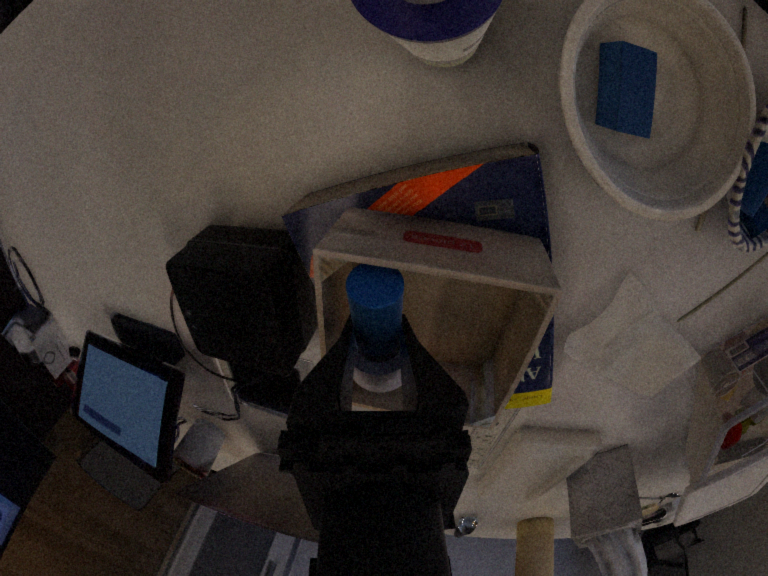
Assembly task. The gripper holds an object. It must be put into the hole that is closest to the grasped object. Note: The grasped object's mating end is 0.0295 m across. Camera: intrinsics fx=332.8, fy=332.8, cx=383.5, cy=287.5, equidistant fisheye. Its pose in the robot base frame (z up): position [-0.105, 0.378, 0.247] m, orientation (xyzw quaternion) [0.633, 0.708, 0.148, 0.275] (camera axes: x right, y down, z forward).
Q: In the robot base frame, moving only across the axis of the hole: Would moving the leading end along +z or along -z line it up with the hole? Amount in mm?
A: 1.4 mm +z

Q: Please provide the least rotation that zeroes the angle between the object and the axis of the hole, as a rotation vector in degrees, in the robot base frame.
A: [0, -1, 1]

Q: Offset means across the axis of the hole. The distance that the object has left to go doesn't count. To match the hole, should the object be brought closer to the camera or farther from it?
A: Closer

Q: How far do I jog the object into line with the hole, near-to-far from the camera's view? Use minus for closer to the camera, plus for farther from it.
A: -1.6 mm

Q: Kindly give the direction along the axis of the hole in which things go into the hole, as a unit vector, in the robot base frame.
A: [0.94, 0.00, -0.33]
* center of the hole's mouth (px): (378, 340)
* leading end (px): (377, 335)
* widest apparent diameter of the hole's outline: 47 px
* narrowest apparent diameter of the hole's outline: 42 px
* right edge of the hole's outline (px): (402, 338)
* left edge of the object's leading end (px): (355, 337)
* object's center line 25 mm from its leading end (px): (376, 317)
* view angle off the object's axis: 26°
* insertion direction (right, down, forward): [0.02, 0.58, 0.81]
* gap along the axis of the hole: 4.3 mm
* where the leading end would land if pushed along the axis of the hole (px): (378, 338)
